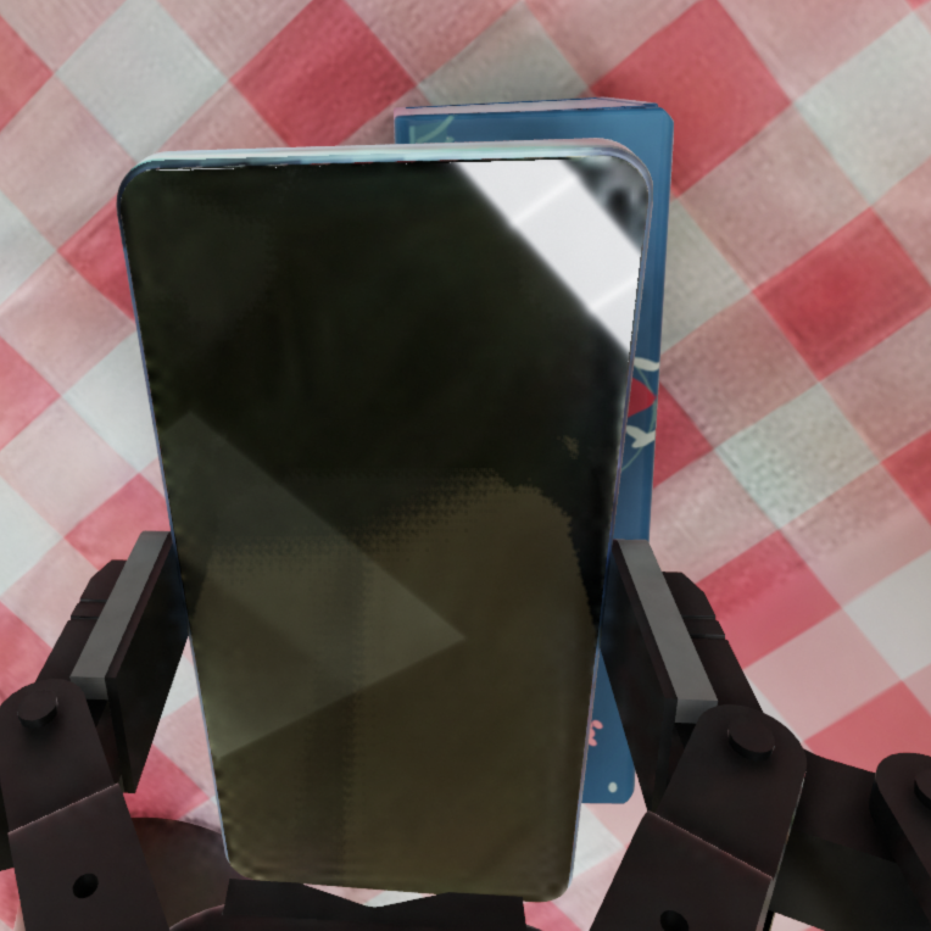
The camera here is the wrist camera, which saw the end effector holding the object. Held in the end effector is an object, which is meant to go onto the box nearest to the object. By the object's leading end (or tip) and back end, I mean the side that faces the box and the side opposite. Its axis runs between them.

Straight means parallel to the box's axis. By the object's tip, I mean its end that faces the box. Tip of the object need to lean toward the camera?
No
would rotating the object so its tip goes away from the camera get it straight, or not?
yes
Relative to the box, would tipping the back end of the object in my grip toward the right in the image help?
Yes
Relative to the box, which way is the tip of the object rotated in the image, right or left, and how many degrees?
Right, 2 degrees
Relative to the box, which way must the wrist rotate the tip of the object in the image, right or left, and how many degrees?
Left, 2 degrees
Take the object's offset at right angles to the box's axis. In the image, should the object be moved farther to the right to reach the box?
Yes
